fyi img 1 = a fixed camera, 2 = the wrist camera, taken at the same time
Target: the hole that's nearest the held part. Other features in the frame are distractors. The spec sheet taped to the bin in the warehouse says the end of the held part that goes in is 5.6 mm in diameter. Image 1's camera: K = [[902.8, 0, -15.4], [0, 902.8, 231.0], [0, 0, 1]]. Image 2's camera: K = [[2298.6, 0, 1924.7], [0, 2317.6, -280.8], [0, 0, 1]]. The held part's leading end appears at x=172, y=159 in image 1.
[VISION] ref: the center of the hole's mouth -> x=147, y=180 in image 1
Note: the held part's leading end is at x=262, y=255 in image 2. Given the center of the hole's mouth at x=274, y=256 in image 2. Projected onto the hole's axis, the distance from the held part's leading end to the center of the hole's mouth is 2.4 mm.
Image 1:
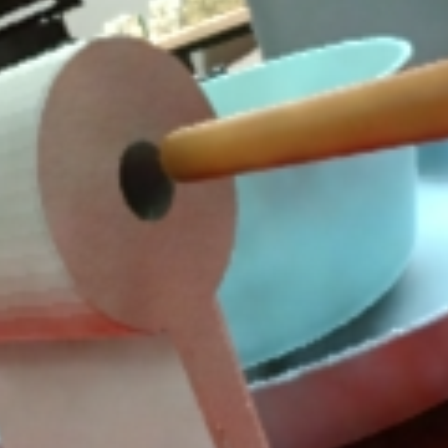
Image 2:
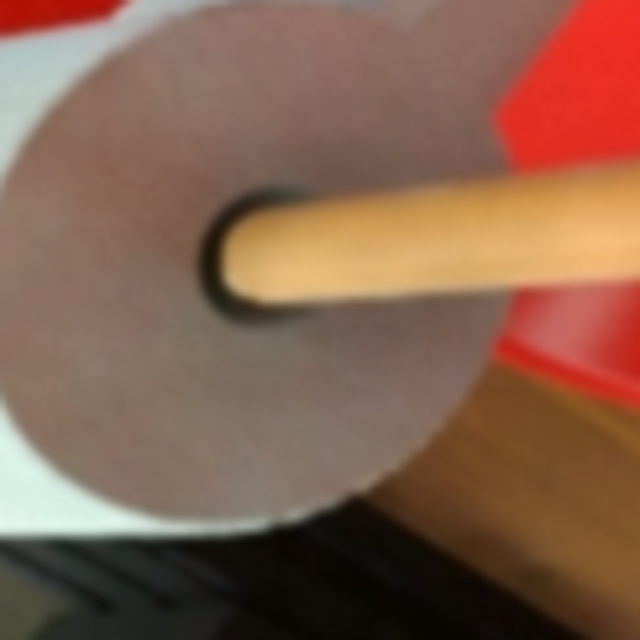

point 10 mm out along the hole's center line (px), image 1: x=235, y=162
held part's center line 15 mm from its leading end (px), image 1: x=316, y=128
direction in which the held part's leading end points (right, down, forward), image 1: [-0.63, 0.11, 0.77]
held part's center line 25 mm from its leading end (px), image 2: x=559, y=224
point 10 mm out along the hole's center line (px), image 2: x=383, y=246
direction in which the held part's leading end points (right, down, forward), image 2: [-0.90, 0.16, 0.41]
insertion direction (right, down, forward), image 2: [-0.90, 0.15, 0.42]
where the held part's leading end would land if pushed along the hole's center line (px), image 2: x=237, y=257
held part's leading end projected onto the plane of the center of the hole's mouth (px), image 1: x=152, y=163
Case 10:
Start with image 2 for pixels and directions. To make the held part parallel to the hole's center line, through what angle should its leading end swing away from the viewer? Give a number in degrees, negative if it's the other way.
1
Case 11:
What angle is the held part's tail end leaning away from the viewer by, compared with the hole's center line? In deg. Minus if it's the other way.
1
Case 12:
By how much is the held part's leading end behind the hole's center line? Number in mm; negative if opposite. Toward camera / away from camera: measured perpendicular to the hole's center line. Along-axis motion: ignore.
-2.0
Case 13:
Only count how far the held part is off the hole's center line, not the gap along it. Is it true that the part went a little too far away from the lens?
No
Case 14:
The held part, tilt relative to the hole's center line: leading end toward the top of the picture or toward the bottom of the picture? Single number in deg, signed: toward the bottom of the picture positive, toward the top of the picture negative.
0
